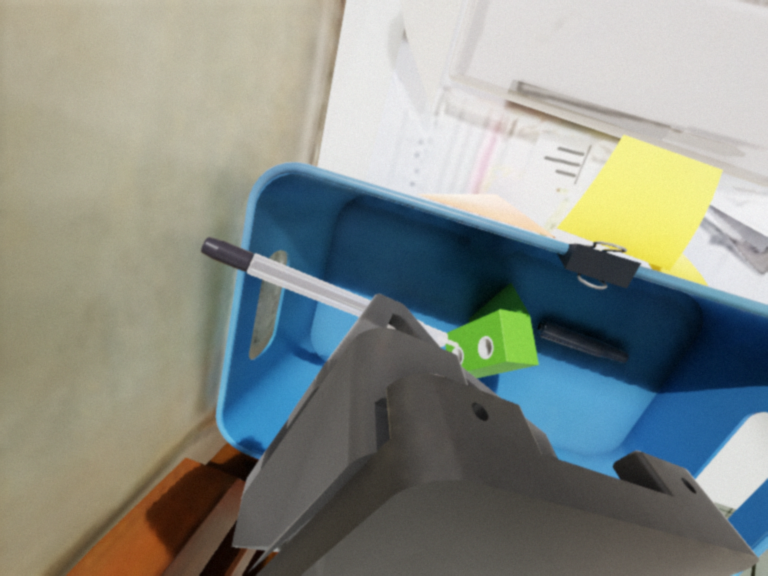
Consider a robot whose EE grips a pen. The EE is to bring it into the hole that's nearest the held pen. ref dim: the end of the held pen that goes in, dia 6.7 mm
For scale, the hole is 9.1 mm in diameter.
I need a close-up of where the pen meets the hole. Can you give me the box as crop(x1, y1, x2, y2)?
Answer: crop(400, 280, 510, 390)
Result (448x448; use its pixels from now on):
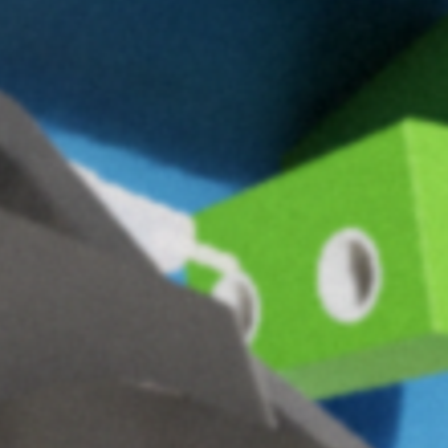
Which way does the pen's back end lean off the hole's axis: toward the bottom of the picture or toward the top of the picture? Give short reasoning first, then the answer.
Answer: Leading end at x=236, y=267
10 mm back along its center line: x=168, y=240
If it were straight, that would be at x=164, y=258
The difference has a component of 18.5 px toward the top of the picture
At about 8.87 px/mm, that's 18.5 / 8.87 = 2.1 mm
Its back end leans asin(2.1 / 10) = 12° that way, so its leading end points toward the bottom of the picture
Answer: Up
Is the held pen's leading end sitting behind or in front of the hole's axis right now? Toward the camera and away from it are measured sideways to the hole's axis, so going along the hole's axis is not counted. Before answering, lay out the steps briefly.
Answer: Leading end at x=236, y=267, hole at x=347, y=275
Gap along the axis ≈ 18.2 mm
Pushed straight in, it lands at x=360, y=283
Its miss has a component of 13.1 px toward the viewer
Scale that way ≈ 5.59 px/mm
Offset = 13.1 / 5.59 = 2.3 mm
Answer: In front
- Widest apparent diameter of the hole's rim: 75 px
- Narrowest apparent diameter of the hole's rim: 50 px
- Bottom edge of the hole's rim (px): x=344, y=313
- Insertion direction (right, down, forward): [0.91, 0.17, 0.38]
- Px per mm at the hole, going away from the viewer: 5.5
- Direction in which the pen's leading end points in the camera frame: [0.86, 0.37, 0.35]
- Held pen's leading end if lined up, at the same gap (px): x=225, y=259
